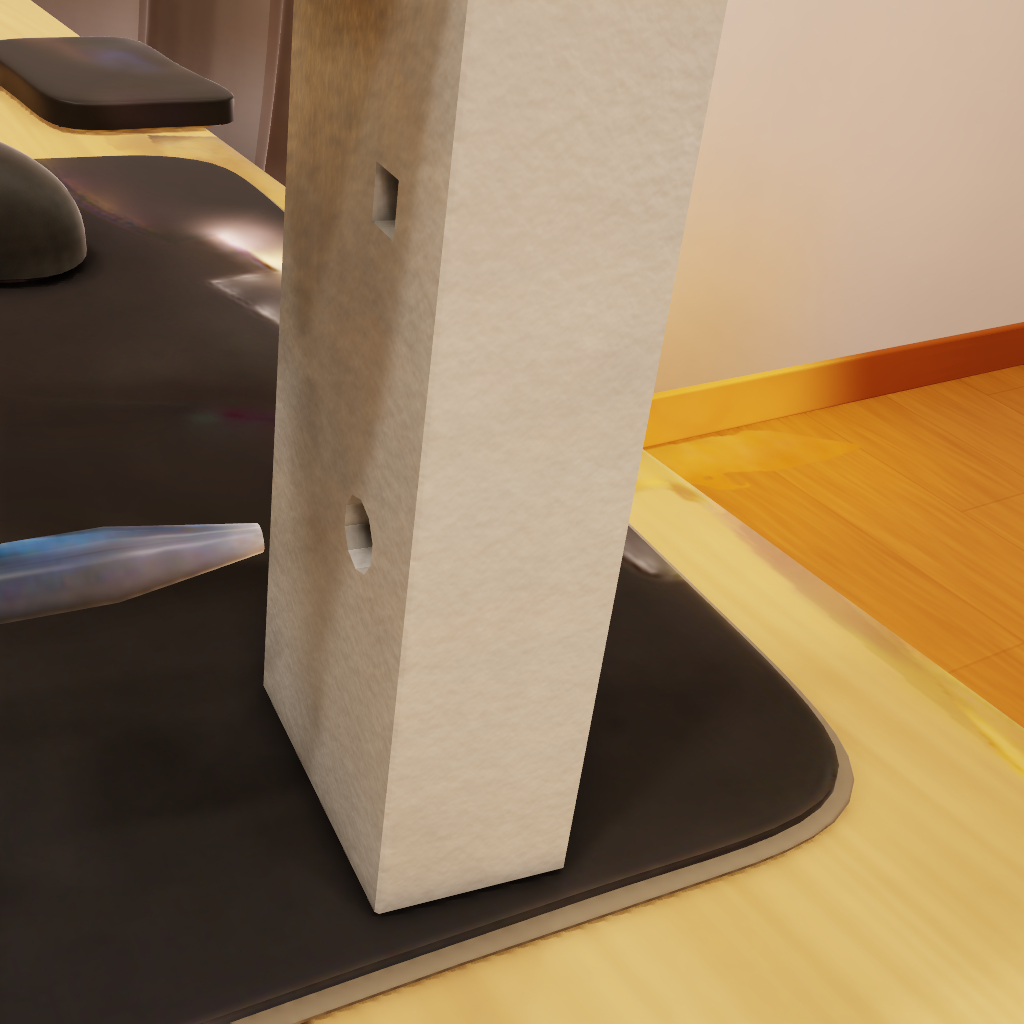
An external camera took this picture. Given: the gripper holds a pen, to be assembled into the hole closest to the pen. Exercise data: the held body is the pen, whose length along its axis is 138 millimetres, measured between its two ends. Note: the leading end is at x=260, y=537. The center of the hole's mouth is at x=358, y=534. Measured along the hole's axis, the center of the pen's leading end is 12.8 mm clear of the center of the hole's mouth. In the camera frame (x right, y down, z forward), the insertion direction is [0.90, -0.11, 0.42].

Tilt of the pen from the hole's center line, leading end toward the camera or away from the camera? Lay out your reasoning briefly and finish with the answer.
If it were straight, the pen would be seen about 75° from end-on
It's seen about 79° from end-on
Its back end leans 79 - 75 = 4° away from the camera, so its leading end points toward the camera
Answer: Toward
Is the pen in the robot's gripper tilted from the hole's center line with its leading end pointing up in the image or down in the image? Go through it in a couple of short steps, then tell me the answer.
Leading end at x=260, y=537
20 mm back along its center line: x=108, y=566
If it were straight, that would be at x=108, y=556
The difference has a component of 9.9 px down in the image
At about 7.8 px/mm, that's 9.9 / 7.8 = 1.3 mm
Its back end leans asin(1.3 / 20) = 4° that way, so its leading end points up in the image
Answer: Up
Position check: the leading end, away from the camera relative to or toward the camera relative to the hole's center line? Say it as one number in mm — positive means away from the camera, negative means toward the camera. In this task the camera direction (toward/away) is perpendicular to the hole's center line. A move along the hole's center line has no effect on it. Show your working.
Leading end at x=260, y=537, hole at x=358, y=534
Gap along the axis ≈ 12.8 mm
Pushed straight in, it lands at x=350, y=526
Its miss has a component of 6.2 px away from the camera
Scale that way ≈ 2.35 px/mm
Offset = 6.2 / 2.35 = 2.6 mm
Answer: 2.6
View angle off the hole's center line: 71 degrees
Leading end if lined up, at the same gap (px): x=266, y=546
